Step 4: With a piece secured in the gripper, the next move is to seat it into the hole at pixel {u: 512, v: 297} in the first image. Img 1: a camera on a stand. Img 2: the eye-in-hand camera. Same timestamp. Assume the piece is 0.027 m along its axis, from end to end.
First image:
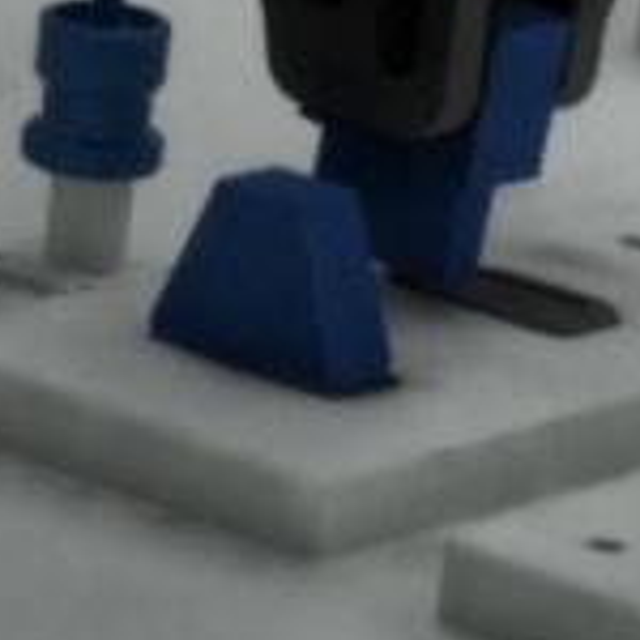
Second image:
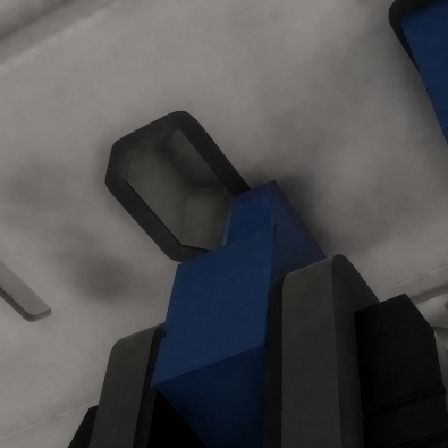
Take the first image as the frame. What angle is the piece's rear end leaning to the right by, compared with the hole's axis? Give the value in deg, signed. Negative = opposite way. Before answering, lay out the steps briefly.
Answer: Leading end at (395, 253)
10 mm back along its center line: (416, 157)
If it were straight, that would be at (407, 154)
The difference has a component of 9.3 px to the right
At about 10.34 px/mm, that's 9.3 / 10.34 = 0.9 mm
Its rear end leans asin(0.9 / 10) = 5° that way, so its leading end points to the left
So: +5
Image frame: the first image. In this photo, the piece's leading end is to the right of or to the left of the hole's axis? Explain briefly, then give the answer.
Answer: Leading end at (395, 253), hole at (512, 297)
Gap along the axis ≈ 3.1 mm
Pushed straight in, it lands at (391, 283)
Its miss has a component of 122.1 px to the left
Scale that way ≈ 10.28 px/mm
Offset = 122.1 / 10.28 = 11.9 mm
So: Left
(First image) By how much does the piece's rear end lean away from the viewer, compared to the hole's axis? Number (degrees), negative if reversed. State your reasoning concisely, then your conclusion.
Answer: Leading end at (395, 253)
10 mm back along its center line: (416, 157)
If it were straight, that would be at (407, 154)
The difference has a component of 1.2 px toward the viewer
At about 2.69 px/mm, that's 1.2 / 2.69 = 0.4 mm
Its rear end leans asin(0.4 / 10) = 2° that way, so its leading end points away from the viewer
So: -2
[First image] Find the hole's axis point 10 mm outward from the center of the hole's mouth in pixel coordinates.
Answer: (525, 199)
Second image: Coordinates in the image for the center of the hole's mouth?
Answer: (188, 200)
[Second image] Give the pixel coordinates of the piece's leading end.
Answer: (283, 247)
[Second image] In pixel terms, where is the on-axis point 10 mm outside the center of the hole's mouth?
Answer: (181, 262)
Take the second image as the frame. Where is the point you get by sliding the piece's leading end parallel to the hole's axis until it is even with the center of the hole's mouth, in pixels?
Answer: (283, 229)
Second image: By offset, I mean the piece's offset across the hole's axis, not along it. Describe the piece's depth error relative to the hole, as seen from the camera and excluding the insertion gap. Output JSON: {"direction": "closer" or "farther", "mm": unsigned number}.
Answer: {"direction": "farther", "mm": 3.7}
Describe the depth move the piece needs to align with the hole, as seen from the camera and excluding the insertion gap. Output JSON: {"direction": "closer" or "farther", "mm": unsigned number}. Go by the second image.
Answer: {"direction": "closer", "mm": 3.7}
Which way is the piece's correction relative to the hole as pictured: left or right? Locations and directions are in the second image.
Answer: Left
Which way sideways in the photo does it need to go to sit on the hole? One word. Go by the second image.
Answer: left
